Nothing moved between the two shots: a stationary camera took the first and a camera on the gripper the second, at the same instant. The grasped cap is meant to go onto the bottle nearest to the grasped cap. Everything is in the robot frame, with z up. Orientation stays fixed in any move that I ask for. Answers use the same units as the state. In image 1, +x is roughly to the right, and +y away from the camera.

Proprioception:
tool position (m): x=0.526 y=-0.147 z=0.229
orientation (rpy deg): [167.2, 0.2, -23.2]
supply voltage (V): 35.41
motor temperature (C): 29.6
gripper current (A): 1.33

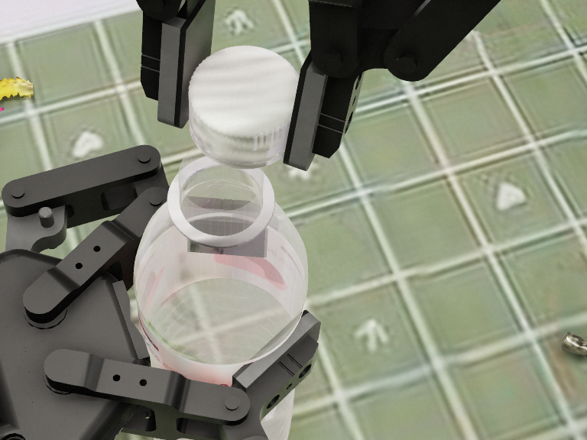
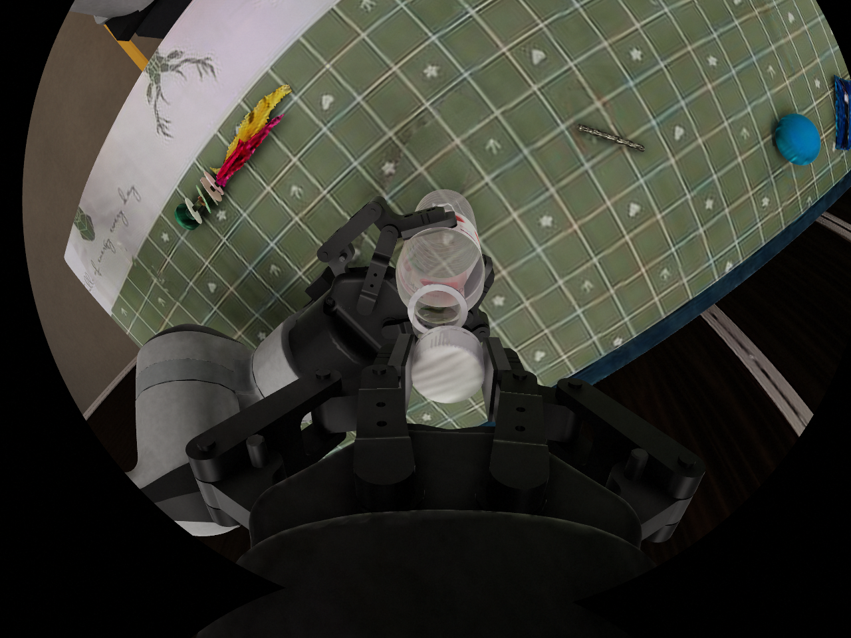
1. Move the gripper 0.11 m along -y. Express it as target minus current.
x=0.000 y=-0.110 z=0.000
